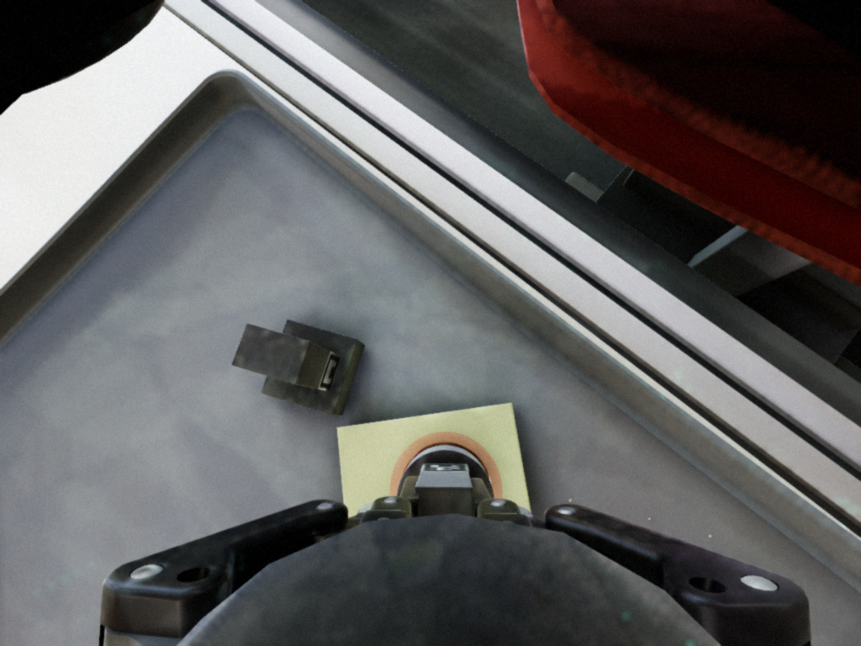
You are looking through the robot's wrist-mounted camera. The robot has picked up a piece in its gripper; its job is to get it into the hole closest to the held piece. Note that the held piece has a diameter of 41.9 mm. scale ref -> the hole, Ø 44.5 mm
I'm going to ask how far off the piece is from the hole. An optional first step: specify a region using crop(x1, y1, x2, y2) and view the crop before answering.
crop(360, 390, 520, 550)
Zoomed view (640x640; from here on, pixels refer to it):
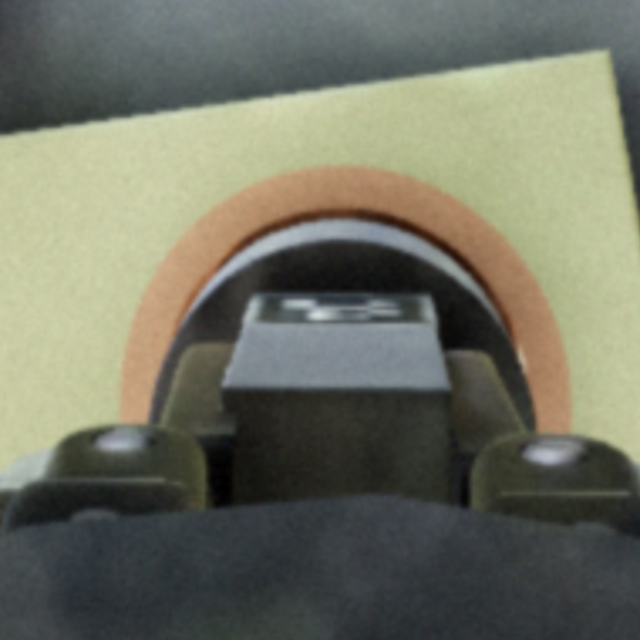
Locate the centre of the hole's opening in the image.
(343,398)
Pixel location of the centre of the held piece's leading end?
(343,403)
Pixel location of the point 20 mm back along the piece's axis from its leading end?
(341,444)
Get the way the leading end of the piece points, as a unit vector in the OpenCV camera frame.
[0.04, 0.16, 0.99]
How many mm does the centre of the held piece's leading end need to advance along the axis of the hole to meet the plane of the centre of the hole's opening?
Can't tell exactly when looking along the axis: roughly 0 to 14 mm. A side view would settle it.
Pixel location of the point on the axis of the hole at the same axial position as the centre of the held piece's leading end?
(341,407)
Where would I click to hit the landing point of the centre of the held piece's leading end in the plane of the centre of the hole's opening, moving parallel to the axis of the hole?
(345,395)
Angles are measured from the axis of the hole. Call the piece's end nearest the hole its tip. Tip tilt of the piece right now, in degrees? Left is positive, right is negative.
+2°
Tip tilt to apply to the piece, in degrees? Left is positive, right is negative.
-2°
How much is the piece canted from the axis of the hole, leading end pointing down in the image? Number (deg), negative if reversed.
-3
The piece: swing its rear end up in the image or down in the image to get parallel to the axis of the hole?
up
